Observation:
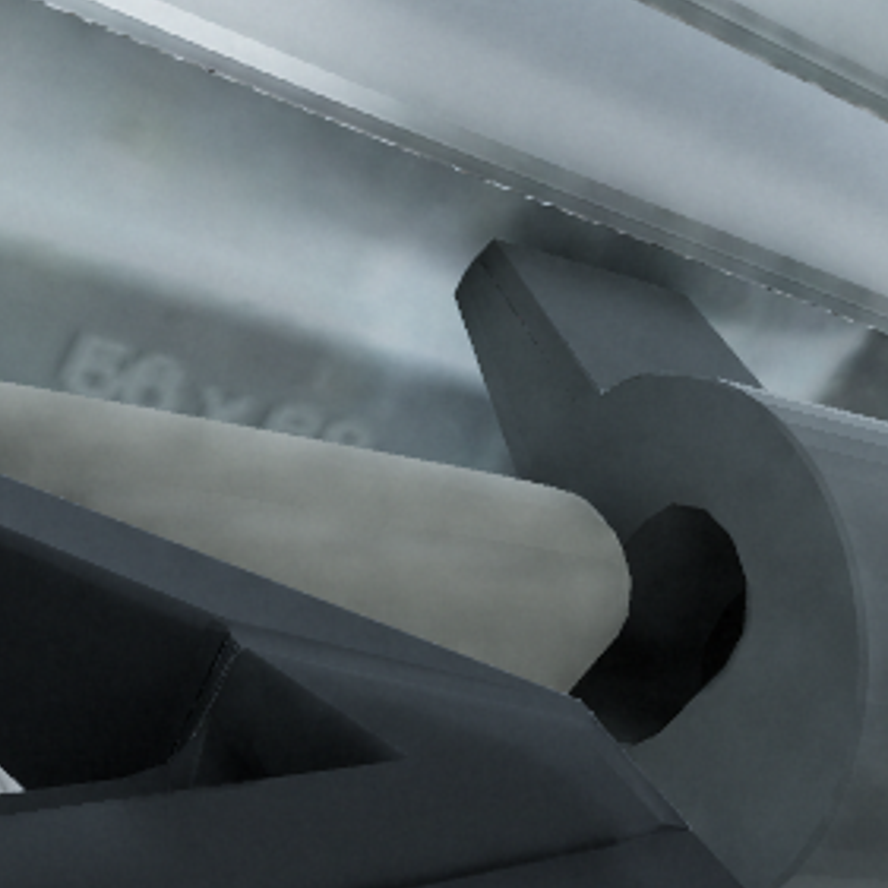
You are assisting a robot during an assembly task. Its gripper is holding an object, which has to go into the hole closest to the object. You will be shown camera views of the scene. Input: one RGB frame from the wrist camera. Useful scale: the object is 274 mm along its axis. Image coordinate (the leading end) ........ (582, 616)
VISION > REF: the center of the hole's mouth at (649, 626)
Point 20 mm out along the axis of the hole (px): (488, 601)
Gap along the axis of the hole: 2.0 mm
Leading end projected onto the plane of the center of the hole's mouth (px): (598, 618)
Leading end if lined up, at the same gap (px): (633, 623)
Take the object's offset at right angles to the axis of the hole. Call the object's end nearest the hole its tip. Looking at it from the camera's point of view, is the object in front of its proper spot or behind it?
behind
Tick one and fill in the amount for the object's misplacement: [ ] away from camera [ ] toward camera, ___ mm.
Away from camera, 7.3 mm
